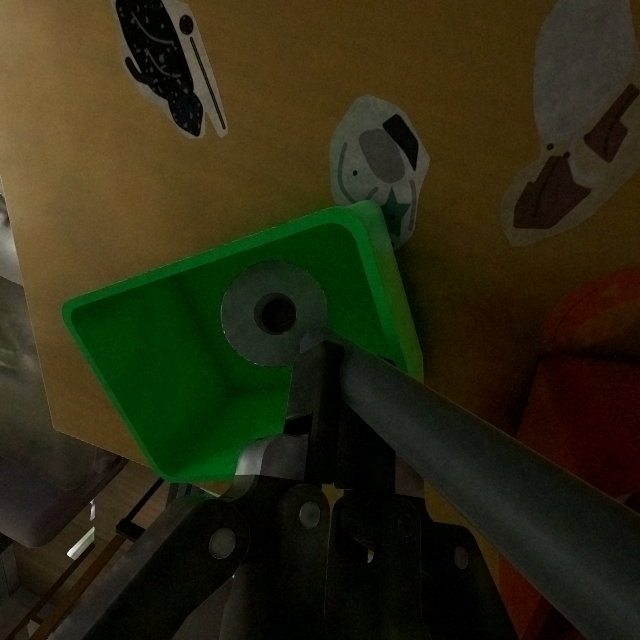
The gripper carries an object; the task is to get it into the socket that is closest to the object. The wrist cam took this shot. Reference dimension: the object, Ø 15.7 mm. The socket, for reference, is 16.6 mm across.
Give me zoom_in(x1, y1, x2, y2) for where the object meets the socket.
zoom_in(250, 190, 480, 420)
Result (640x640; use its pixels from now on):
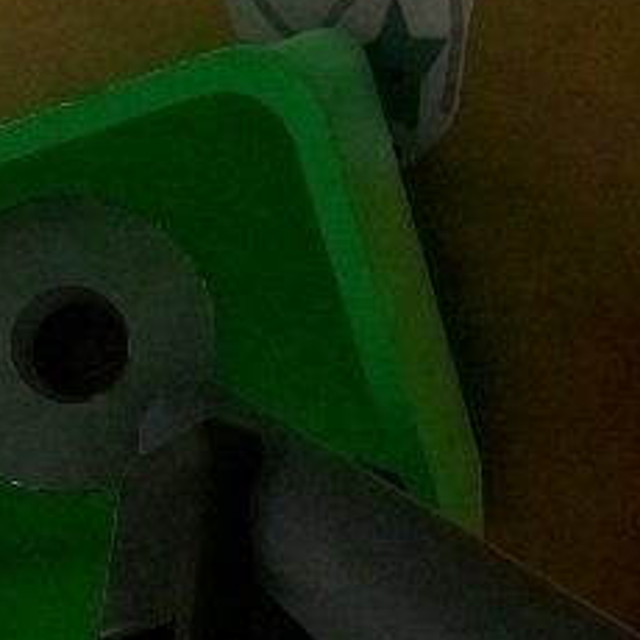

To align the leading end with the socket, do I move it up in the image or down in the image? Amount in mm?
up, 12.1 mm

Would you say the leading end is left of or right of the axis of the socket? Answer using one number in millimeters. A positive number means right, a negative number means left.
16.4

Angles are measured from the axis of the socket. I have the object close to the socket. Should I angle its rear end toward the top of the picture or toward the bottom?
Top

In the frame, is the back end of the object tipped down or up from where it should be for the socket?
down

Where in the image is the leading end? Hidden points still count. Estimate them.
(191, 433)

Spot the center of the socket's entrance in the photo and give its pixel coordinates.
(70, 344)

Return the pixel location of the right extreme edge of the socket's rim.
(130, 344)

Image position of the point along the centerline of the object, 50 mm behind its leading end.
(402, 597)

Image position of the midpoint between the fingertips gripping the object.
(260, 469)

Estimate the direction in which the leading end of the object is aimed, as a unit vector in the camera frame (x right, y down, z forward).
[-0.37, -0.22, 0.90]

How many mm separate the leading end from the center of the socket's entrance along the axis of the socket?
Can't tell exactly from nearly end-on: probably 0 to 14 mm. A side view would help.

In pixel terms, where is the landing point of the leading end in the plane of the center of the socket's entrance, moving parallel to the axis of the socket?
(186, 429)
